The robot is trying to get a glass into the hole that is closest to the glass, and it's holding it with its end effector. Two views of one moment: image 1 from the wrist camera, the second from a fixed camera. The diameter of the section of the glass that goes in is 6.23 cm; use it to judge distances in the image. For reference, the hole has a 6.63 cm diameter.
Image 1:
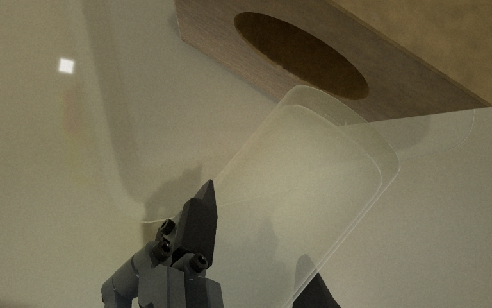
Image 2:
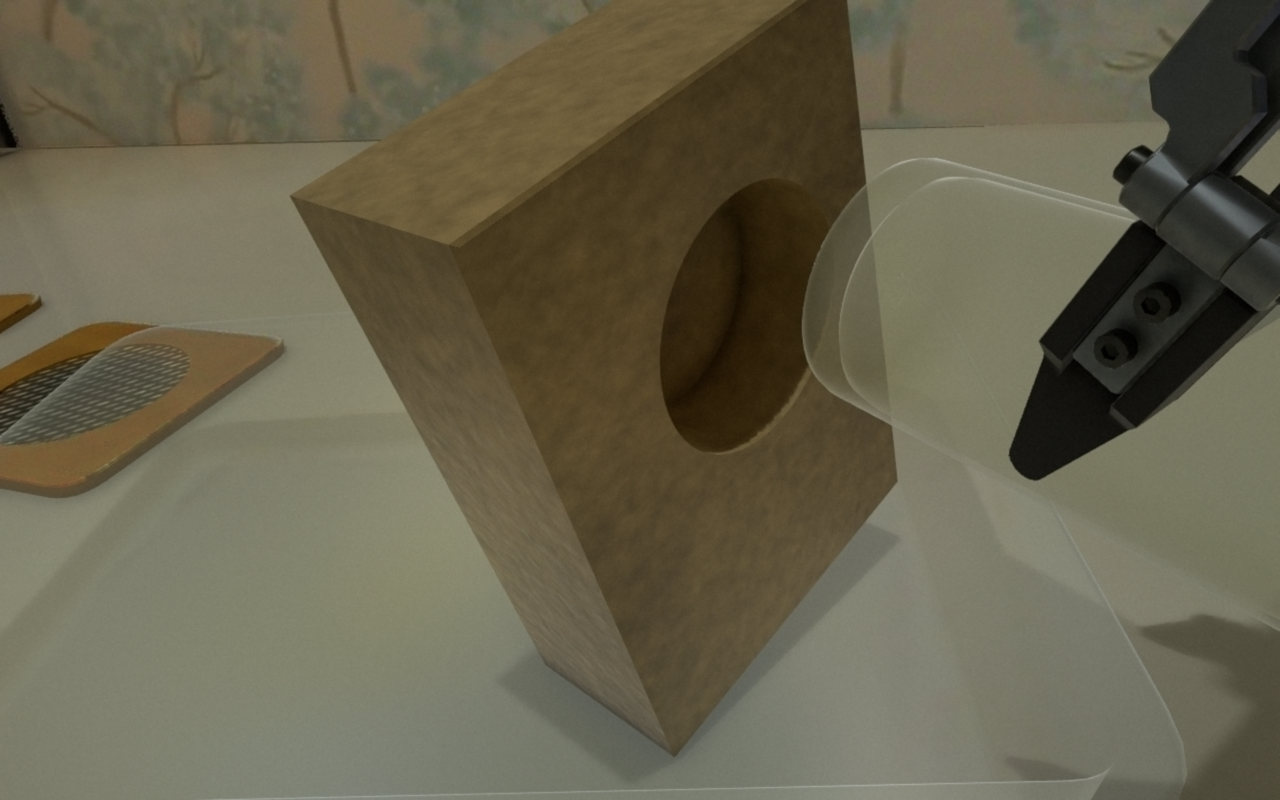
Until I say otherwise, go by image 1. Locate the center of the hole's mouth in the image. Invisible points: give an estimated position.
(299, 59)
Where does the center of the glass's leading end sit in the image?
(346, 125)
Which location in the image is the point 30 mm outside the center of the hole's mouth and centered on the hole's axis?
(265, 119)
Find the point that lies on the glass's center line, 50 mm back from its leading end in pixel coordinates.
(278, 208)
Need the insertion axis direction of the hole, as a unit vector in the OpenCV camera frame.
[0.50, -0.86, 0.03]
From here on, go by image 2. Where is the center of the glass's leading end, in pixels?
(882, 278)
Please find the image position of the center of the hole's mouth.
(755, 321)
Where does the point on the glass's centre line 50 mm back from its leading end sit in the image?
(1065, 351)
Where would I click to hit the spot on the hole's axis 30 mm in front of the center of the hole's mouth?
(866, 354)
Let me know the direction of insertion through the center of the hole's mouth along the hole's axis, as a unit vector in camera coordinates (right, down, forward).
[-0.72, -0.29, 0.63]
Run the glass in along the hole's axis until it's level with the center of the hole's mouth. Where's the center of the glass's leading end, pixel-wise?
(841, 269)
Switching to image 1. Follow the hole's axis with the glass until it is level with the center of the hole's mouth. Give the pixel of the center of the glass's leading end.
(359, 103)
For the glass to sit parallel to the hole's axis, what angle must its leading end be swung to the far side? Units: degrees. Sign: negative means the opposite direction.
-1
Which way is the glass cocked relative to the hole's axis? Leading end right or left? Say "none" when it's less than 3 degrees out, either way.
right
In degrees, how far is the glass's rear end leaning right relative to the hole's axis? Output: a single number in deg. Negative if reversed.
-10
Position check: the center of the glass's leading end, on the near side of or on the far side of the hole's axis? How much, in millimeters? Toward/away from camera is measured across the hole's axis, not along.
far side, 15 mm
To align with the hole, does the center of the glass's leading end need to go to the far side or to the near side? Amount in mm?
near side, 15 mm
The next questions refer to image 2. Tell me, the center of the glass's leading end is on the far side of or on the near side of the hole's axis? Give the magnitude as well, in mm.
far side, 32 mm
